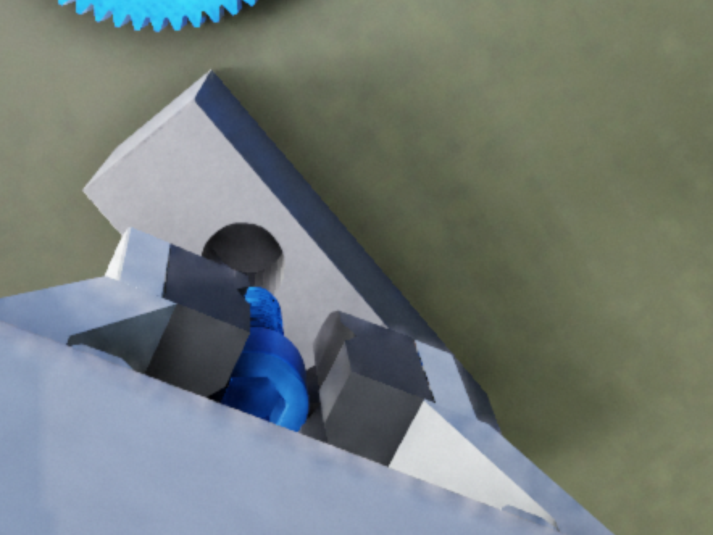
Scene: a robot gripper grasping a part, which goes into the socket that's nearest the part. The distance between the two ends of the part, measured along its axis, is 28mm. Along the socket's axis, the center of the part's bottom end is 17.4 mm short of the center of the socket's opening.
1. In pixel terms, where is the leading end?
(251, 313)

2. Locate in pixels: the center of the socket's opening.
(242, 265)

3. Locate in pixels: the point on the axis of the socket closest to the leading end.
(235, 305)

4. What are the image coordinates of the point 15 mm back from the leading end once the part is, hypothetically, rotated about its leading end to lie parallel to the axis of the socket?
(245, 357)

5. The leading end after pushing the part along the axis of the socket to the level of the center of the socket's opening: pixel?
(257, 272)

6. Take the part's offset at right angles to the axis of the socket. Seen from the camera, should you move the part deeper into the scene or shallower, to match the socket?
Shallower

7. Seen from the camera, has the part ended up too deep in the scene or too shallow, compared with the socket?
Too deep
